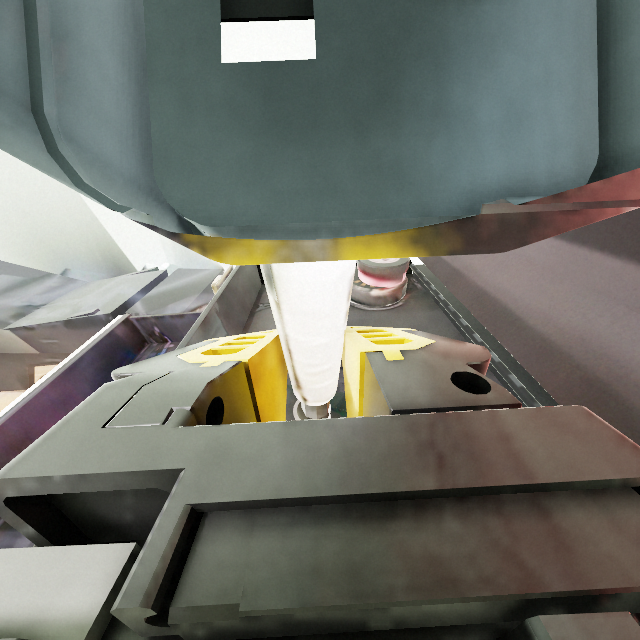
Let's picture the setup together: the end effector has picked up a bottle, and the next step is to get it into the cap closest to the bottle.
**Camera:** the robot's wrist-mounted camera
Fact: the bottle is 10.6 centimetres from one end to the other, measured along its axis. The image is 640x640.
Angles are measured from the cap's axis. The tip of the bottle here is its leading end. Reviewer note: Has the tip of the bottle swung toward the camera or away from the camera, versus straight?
The tip has swung 6° away from the camera.
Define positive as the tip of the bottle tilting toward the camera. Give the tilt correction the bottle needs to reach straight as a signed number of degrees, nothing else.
6
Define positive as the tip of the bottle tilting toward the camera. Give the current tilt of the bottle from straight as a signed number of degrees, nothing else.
-6
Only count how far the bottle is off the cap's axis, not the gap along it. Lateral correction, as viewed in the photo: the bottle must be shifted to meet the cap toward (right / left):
Left
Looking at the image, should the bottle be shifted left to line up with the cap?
Yes
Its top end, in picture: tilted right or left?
right
